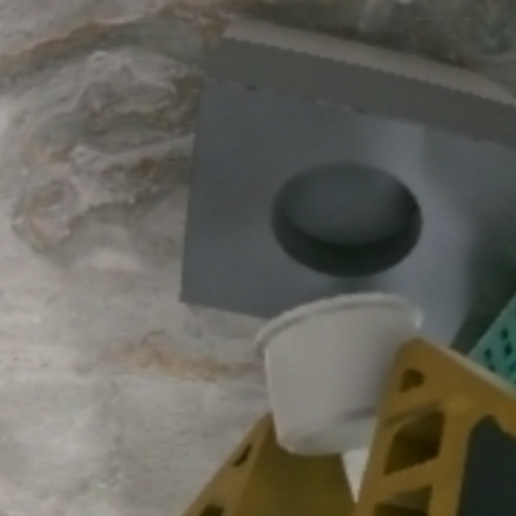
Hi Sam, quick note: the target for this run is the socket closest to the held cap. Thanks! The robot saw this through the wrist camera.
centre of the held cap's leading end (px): [338, 330]
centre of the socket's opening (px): [346, 223]
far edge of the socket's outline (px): [341, 277]
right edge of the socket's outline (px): [422, 230]
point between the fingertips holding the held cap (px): [357, 365]
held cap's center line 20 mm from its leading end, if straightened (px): [331, 418]
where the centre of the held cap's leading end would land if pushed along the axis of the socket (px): [348, 201]
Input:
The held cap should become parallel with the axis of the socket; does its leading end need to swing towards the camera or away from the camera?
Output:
away
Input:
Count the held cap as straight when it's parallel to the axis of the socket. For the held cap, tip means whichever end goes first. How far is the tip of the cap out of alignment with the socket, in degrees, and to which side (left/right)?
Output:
15 degrees, left
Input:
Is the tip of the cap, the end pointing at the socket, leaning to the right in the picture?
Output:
No
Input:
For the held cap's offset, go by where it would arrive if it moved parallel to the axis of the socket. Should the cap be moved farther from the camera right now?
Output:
Yes
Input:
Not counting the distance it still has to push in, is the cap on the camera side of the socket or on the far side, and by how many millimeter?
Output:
On the camera side, 6.8 mm.
